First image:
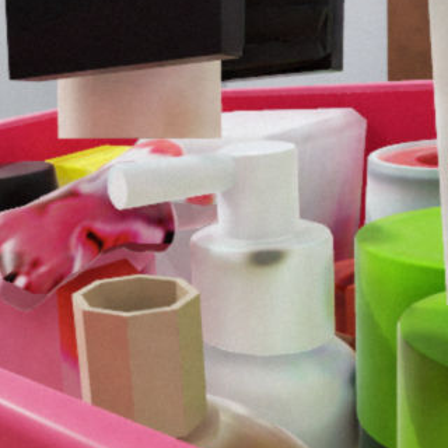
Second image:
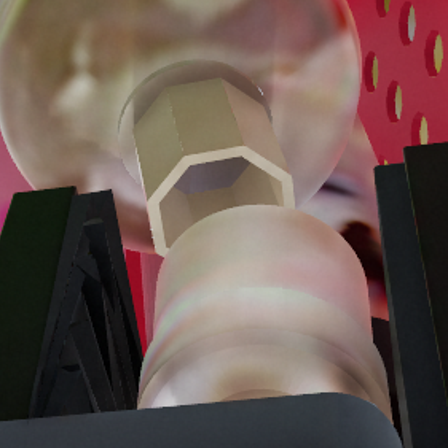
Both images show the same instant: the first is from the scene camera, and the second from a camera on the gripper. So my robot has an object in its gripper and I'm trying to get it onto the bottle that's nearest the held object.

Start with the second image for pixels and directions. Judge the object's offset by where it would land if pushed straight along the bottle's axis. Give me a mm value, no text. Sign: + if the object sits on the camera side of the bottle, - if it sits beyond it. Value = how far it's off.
3.5
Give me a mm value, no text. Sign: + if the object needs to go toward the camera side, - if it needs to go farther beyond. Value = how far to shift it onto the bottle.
-3.5
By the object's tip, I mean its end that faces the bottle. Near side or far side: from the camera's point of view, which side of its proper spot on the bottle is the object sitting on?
Near side
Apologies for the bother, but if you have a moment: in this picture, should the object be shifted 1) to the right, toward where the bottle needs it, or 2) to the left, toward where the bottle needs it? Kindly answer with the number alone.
2
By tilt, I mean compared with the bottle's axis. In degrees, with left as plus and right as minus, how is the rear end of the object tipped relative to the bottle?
+10°
